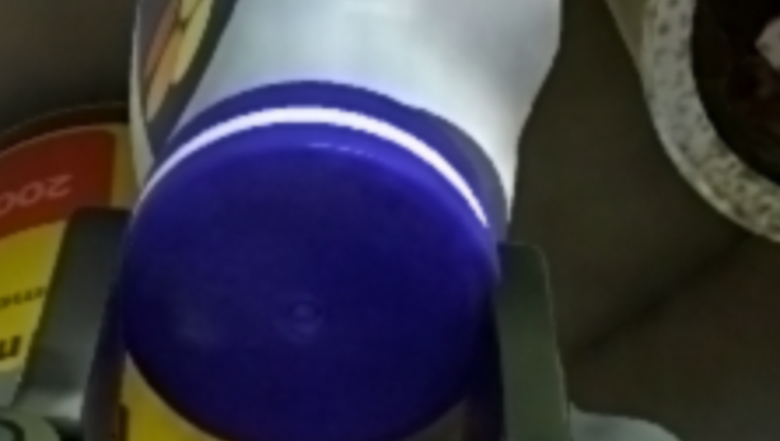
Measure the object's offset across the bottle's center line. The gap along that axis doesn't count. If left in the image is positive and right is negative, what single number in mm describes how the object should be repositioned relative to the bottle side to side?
-6 mm

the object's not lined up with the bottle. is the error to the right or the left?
to the left

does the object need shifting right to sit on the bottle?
yes

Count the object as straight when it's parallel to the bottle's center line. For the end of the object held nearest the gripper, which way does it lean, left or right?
left

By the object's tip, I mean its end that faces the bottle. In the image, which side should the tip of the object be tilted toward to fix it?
Left

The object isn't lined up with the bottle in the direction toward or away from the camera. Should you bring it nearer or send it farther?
Farther

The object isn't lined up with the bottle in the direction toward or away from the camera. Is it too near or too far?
Too near

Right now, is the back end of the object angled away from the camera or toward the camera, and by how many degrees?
Toward the camera, 2 degrees
